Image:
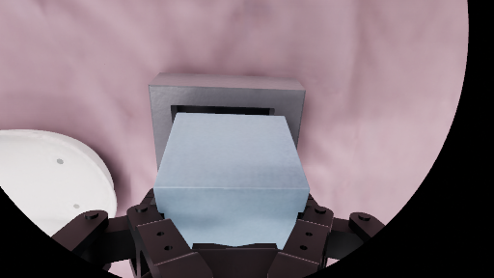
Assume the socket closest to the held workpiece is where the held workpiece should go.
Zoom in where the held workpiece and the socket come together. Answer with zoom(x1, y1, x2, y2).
zoom(130, 78, 330, 278)
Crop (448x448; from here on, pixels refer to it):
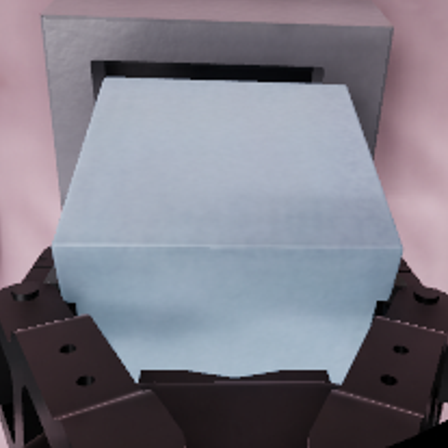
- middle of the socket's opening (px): (207, 166)
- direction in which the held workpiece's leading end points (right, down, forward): [-0.06, -0.56, 0.83]

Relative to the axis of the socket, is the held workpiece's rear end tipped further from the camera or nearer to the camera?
further

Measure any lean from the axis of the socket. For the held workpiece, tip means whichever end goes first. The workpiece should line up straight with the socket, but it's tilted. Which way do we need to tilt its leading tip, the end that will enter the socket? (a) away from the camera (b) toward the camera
a

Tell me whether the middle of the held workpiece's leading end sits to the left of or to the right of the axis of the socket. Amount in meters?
0.0052 m right

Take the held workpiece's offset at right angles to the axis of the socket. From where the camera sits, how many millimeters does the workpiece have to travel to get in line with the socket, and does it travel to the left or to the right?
5.2 mm, to the left
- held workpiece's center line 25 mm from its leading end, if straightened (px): (223, 221)
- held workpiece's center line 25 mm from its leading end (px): (223, 229)
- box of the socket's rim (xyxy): [89, 59, 324, 255]
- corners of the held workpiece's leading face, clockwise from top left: (104, 75), (346, 83), (317, 257), (119, 255)
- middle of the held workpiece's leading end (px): (223, 176)
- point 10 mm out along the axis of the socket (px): (206, 182)
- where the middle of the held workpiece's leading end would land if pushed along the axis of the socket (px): (223, 167)

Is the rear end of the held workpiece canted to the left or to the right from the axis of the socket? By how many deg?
0°
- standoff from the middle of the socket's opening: 0.0063 m

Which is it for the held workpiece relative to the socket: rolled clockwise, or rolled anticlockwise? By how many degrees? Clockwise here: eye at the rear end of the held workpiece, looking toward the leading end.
1° clockwise

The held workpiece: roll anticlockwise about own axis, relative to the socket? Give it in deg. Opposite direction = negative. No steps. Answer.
-1

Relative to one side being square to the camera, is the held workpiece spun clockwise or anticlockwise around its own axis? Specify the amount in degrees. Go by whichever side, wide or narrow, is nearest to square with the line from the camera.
3° clockwise
